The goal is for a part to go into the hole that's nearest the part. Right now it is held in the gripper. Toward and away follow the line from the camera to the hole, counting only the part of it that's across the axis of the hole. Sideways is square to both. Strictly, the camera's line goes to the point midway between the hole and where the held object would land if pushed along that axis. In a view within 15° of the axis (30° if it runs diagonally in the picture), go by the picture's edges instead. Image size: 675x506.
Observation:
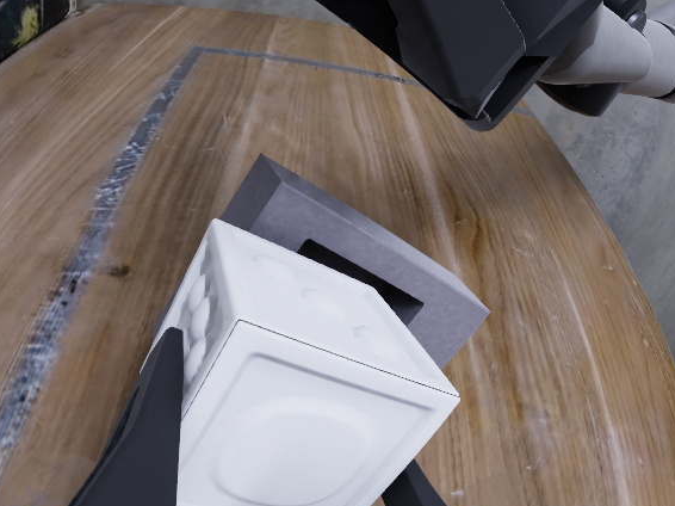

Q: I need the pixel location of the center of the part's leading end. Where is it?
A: (256, 331)

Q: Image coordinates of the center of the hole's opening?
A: (323, 337)

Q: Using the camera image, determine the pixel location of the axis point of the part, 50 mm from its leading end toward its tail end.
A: (292, 455)

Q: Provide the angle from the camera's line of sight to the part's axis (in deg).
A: 33°

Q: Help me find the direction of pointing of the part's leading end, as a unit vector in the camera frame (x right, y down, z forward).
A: [-0.09, -0.40, 0.91]

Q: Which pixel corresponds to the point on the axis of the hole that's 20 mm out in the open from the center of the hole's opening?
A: (342, 376)

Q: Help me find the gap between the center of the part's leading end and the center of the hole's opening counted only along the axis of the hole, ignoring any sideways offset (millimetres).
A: 9.2 mm

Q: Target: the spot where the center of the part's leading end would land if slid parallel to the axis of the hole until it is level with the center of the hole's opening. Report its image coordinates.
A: (250, 313)

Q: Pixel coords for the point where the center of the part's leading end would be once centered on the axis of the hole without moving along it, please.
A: (331, 354)

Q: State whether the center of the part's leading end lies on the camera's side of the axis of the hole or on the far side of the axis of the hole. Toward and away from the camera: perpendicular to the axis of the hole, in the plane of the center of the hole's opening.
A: camera's side

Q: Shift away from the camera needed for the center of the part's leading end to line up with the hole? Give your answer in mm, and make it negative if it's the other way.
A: 20.5

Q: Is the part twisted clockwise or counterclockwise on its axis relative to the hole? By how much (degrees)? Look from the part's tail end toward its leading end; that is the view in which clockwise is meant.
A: counterclockwise, 5°

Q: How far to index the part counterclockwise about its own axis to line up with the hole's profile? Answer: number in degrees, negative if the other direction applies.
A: -5

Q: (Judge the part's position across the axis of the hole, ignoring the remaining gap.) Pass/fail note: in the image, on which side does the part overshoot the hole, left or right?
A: Left

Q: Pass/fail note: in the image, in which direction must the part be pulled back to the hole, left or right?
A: Right

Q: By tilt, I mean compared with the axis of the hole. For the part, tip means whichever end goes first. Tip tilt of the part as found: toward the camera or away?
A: As found, the tip is tilted 6° away from the camera.

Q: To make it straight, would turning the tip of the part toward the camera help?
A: Yes
